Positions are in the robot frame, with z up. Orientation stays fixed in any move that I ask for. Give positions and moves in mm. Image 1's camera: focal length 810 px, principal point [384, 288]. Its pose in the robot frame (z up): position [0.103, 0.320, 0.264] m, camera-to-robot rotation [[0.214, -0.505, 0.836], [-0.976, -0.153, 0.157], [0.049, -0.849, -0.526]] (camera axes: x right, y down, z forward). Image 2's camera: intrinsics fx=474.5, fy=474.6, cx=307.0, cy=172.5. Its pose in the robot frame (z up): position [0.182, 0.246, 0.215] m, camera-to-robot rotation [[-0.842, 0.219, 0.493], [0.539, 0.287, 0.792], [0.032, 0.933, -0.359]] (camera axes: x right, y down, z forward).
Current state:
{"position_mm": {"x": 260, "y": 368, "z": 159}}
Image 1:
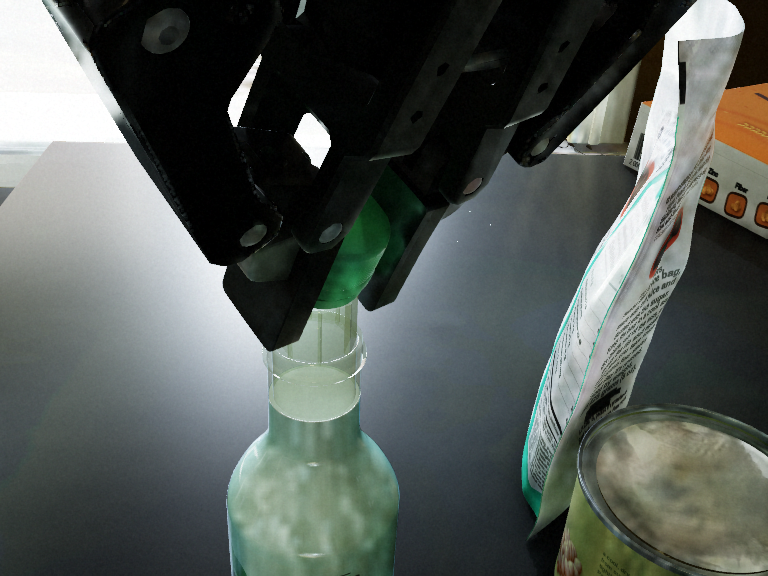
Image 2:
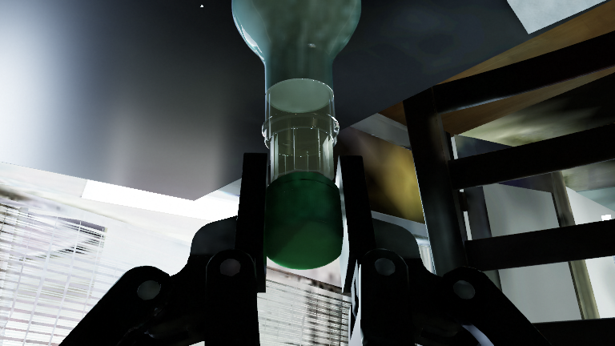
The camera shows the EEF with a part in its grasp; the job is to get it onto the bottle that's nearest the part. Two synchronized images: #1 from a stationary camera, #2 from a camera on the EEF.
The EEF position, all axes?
{"x": 260, "y": 368, "z": 159}

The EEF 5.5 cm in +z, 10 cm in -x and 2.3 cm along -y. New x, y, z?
{"x": 160, "y": 345, "z": 214}

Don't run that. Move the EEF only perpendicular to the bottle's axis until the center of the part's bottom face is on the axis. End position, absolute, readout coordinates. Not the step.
{"x": 260, "y": 368, "z": 159}
